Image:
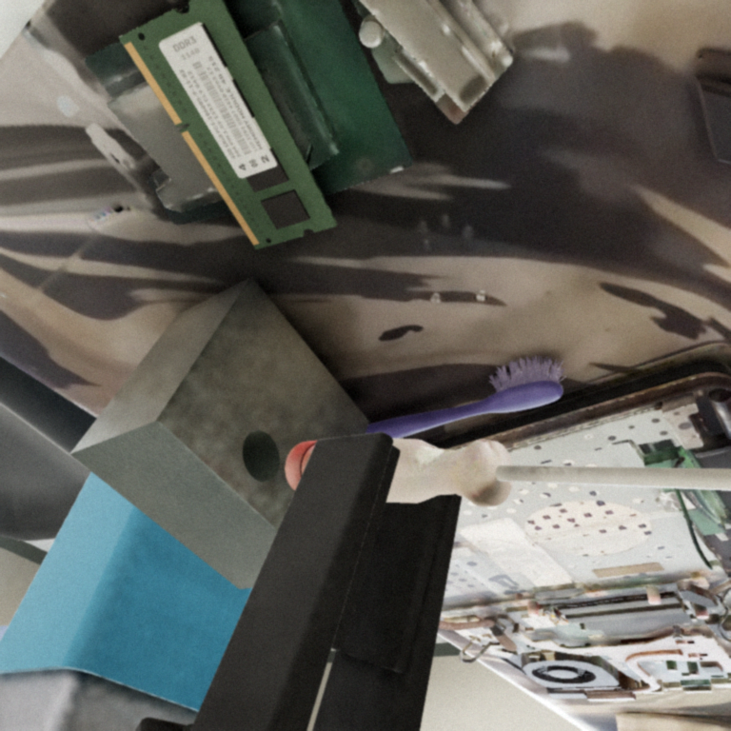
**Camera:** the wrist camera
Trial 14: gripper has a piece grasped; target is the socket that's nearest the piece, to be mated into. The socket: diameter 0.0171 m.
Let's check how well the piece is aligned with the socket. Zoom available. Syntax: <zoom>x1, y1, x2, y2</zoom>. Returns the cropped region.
<zoom>120, 360, 480, 720</zoom>
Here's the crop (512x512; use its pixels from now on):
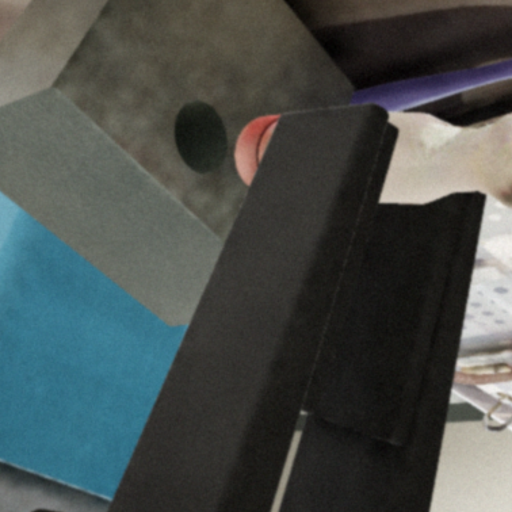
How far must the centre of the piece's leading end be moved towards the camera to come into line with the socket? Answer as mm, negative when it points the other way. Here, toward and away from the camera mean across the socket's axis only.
-11.1
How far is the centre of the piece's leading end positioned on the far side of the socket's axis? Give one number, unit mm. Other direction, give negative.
-11.1
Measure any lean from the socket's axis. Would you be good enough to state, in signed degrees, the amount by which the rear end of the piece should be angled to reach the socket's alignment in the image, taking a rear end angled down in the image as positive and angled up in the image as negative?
-8°
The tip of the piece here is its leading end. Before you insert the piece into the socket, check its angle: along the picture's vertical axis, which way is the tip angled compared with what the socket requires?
Up
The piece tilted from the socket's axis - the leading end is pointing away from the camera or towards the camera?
Away
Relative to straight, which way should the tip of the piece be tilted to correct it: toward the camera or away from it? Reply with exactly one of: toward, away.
toward
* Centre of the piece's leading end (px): (263, 153)
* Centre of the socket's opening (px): (201, 137)
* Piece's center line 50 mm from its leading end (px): (442, 158)
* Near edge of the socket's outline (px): (175, 143)
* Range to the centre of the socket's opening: 18.7 cm
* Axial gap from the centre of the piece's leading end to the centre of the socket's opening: 24.5 mm
